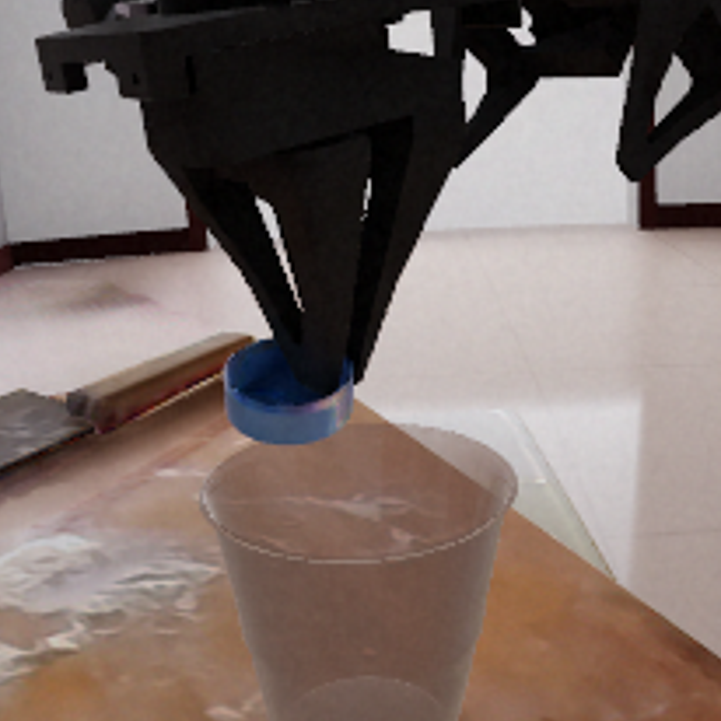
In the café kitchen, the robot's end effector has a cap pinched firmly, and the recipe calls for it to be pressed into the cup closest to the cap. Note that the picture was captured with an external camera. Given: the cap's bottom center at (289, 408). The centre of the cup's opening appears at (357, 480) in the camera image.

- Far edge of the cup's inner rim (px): (349, 424)
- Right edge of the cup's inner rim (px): (510, 468)
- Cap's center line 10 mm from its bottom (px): (288, 377)
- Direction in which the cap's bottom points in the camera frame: [0.09, 0.84, 0.54]
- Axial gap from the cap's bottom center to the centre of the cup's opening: 6.8 mm
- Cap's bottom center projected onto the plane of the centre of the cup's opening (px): (291, 432)
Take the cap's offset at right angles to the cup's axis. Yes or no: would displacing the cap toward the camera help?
Yes
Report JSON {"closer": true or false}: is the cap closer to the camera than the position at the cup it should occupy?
{"closer": false}
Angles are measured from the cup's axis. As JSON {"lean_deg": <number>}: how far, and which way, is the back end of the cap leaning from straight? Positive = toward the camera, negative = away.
{"lean_deg": 16}
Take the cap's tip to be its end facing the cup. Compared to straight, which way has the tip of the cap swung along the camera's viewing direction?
Away from the camera
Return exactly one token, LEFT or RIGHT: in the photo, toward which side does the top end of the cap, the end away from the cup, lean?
RIGHT
